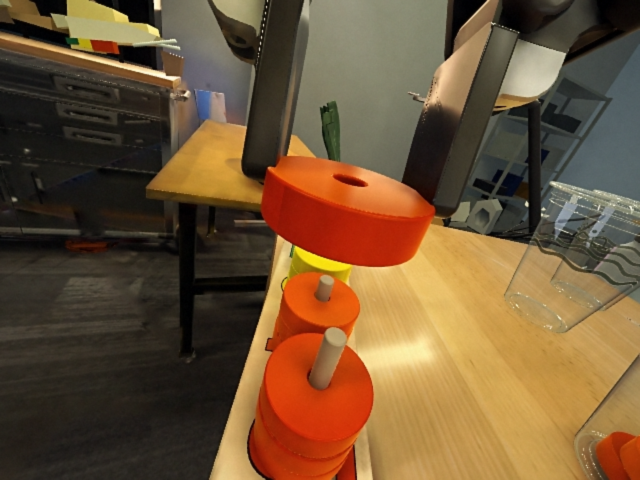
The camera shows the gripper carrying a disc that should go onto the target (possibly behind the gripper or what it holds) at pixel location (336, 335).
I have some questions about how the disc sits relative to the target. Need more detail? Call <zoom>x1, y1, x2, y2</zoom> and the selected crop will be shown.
<zoom>220, 180, 460, 420</zoom>
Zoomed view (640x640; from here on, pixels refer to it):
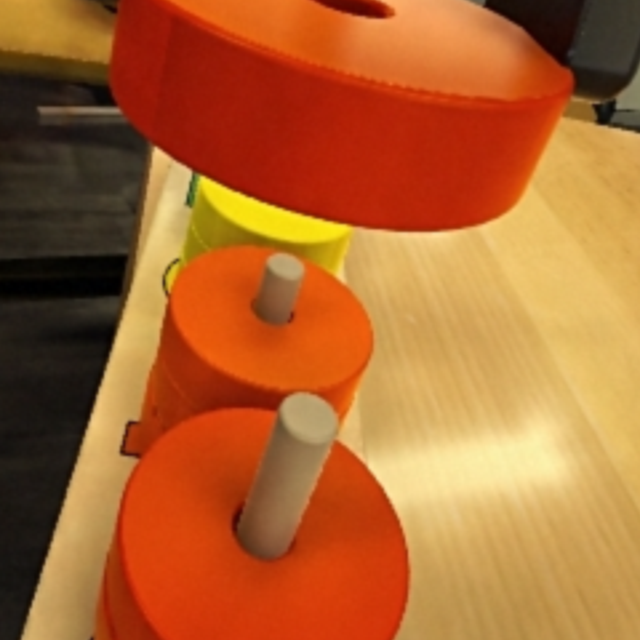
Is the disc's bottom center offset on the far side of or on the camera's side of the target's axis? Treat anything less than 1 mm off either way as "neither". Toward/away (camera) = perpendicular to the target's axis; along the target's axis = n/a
neither
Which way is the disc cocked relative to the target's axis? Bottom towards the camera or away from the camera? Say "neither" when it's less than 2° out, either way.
neither
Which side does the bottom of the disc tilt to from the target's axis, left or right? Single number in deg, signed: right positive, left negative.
0
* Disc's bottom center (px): [318, 112]
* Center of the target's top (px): [310, 415]
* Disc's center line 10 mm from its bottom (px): [351, 4]
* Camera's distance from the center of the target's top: 8.1 cm
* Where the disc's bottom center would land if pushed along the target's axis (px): [235, 383]
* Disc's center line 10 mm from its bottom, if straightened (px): [352, 4]
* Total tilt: 1°
